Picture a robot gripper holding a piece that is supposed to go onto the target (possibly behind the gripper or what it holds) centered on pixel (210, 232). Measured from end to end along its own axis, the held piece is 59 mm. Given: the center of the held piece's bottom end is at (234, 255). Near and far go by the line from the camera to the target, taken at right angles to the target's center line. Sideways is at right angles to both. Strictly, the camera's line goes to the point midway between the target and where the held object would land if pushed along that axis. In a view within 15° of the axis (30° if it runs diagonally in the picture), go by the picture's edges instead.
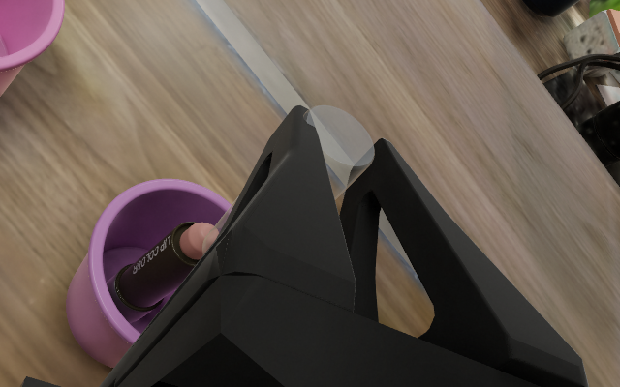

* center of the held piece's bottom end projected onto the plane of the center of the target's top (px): (231, 257)
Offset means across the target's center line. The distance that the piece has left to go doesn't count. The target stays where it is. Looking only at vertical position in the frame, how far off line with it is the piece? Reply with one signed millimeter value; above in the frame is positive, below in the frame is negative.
-9.5 mm
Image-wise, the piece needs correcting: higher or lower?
Higher
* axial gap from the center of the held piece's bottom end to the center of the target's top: 1.7 mm
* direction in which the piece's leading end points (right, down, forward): [-0.51, 0.54, 0.67]
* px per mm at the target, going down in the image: 3.4
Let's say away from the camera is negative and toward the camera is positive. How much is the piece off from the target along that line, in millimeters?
-0.9 mm
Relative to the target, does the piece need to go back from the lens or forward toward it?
Forward toward the lens, 0.9 mm.
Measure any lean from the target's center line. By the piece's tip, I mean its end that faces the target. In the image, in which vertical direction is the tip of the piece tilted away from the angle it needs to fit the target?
Down
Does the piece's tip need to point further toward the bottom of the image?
No
